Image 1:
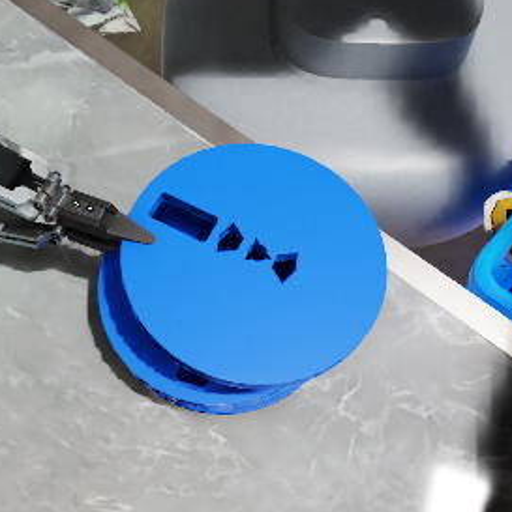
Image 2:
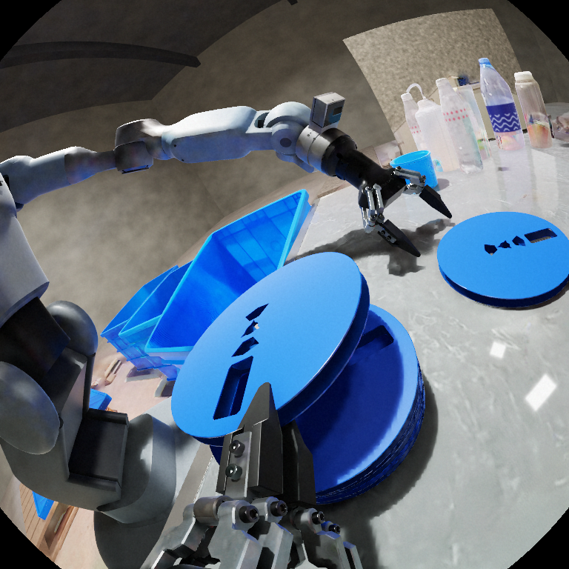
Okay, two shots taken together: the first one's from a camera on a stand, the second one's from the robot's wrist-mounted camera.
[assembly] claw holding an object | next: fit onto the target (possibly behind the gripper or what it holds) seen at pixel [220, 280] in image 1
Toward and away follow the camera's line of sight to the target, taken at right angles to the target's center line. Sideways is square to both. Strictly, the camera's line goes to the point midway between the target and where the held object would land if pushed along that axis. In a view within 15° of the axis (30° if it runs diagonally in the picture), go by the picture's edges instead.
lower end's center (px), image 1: [255, 259]
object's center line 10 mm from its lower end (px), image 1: [257, 253]
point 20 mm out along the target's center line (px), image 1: [219, 271]
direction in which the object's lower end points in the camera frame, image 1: [-0.13, 0.44, 0.89]
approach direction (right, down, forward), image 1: [-0.02, 0.35, 0.94]
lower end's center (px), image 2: [261, 338]
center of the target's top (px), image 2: [296, 379]
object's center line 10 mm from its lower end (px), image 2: [252, 330]
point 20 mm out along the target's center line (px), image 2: [284, 363]
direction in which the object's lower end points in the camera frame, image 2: [0.59, 0.73, 0.34]
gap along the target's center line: 33.0 mm
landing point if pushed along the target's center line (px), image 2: [281, 364]
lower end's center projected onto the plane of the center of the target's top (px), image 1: [254, 275]
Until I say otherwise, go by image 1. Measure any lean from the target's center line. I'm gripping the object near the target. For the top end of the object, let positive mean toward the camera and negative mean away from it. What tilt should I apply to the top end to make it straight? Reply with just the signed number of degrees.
5.5
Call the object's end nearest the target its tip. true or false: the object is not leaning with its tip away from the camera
true
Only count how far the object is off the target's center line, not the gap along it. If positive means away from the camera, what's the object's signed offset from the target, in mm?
+3.0 mm
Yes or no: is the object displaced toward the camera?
No
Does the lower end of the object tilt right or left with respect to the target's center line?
left
